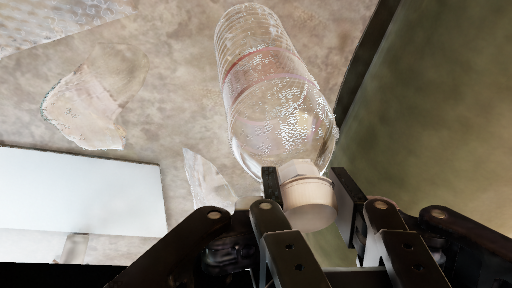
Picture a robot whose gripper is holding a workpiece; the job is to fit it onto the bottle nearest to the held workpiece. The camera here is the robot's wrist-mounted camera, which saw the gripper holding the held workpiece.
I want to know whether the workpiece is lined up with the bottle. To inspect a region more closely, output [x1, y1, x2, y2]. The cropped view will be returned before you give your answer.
[220, 120, 360, 260]
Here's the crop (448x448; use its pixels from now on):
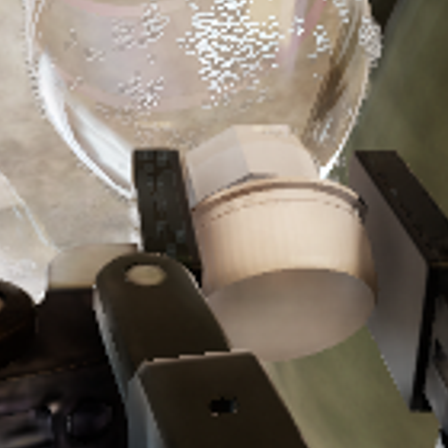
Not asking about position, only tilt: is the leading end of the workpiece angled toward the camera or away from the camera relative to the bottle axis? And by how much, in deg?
toward, 6.0 deg
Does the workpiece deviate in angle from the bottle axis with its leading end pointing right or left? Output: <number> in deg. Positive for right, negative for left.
5.5
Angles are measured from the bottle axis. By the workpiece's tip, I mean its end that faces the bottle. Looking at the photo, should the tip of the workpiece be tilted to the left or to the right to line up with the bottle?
To the left.
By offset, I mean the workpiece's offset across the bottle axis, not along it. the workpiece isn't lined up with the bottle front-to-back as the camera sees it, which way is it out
forward, toward the camera
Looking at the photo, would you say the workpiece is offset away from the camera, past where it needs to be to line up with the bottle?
No
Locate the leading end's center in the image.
[267, 235]
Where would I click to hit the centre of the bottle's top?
[256, 224]
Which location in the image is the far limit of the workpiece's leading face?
[284, 284]
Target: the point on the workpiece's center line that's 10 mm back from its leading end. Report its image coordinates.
[280, 293]
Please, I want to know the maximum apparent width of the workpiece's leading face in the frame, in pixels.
205 px
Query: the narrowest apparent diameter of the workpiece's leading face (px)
108 px
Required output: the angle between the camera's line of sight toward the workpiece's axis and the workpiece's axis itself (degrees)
57.9 deg
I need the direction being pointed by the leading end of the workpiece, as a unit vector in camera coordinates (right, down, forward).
[-0.09, -0.74, 0.66]
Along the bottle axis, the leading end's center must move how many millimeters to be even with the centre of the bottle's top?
11.2 mm
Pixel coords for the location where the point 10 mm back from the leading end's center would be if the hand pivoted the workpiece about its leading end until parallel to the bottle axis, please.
[285, 288]
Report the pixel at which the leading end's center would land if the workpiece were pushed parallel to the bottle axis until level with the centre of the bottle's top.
[248, 181]
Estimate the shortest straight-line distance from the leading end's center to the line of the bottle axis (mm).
10.8 mm
